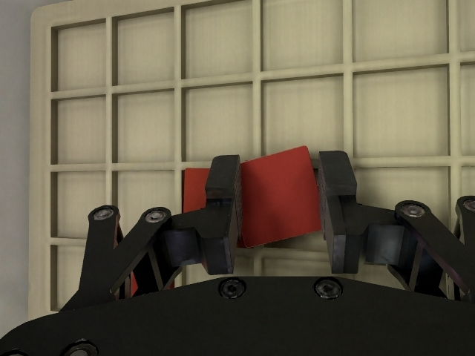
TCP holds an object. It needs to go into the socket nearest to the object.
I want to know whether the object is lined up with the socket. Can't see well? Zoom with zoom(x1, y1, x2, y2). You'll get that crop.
zoom(170, 100, 400, 330)
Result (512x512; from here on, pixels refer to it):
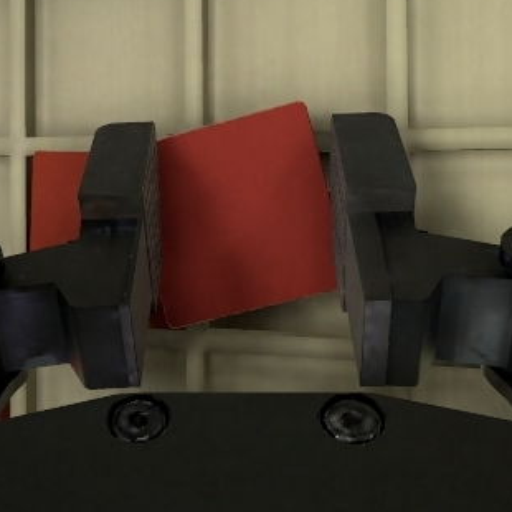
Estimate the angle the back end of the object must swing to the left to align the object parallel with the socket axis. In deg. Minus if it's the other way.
12
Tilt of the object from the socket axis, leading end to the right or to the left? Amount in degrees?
Left, 12°
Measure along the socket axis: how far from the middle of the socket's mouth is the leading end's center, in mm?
Can't tell exactly from nearly end-on: about 5 to 18 mm. A side view would settle it.
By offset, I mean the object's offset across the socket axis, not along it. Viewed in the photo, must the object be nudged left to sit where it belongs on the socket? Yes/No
No
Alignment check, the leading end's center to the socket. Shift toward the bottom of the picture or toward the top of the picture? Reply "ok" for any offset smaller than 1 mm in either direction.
Down
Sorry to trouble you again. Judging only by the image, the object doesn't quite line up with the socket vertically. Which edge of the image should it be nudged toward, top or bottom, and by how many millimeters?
Bottom, 5 mm
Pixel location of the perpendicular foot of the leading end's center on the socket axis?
(284,247)
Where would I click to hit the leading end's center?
(235,213)
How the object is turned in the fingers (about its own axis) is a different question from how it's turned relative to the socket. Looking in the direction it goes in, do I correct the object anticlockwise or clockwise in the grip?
clockwise
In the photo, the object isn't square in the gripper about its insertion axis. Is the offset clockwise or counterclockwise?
Counterclockwise
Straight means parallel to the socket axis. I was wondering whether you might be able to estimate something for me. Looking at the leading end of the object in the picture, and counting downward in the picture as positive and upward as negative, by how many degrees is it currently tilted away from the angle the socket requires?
-7°
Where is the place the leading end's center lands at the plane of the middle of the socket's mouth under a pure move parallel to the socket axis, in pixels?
(245,212)
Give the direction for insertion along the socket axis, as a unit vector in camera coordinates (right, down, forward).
[0.32, 0.01, 0.95]
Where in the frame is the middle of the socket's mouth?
(292,243)
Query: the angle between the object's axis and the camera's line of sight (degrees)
9°
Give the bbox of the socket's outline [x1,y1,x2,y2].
[201, 149, 390, 342]
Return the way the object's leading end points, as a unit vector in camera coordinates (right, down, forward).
[0.11, -0.12, 0.99]
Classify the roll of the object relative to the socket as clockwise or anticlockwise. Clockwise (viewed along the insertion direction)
Anticlockwise
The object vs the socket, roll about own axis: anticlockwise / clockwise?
Anticlockwise
